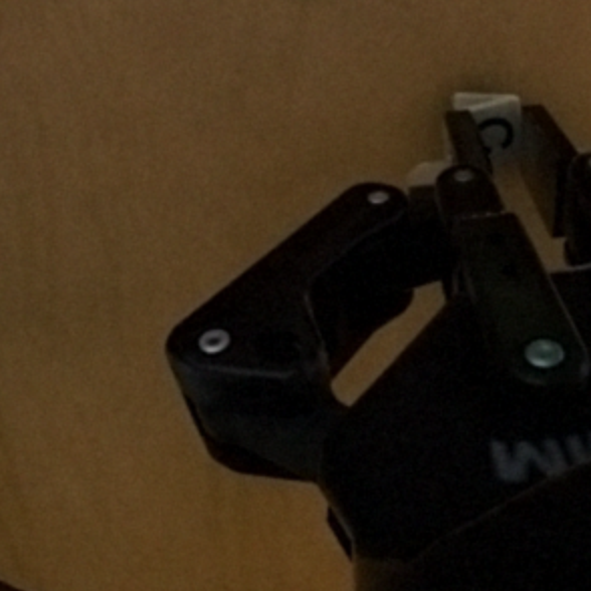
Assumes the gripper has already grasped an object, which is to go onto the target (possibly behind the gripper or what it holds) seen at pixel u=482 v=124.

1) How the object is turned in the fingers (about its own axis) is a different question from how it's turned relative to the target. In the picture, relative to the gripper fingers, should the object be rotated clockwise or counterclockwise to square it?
It should be rotated clockwise.
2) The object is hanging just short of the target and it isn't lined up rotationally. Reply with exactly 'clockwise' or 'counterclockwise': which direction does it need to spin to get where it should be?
clockwise
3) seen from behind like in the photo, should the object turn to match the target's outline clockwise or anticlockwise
clockwise
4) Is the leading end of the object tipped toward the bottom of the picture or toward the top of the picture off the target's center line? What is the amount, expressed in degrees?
Can't tell exactly from this view: probably between 25.0 degrees up and 11.0 degrees down. A closer look or another angle would help.
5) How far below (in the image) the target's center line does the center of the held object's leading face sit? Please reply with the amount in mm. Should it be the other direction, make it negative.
-0.1
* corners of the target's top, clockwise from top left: [453, 93], [513, 95], [510, 155], [451, 153]
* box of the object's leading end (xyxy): [451, 92, 528, 169]
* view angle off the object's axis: 22.0 degrees
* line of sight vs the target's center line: 10.3 degrees
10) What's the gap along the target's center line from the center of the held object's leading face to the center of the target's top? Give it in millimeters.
Hard to tell when looking along the axis: probably 3 to 23 mm. A side view would help.
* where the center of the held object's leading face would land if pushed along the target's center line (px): [483, 124]
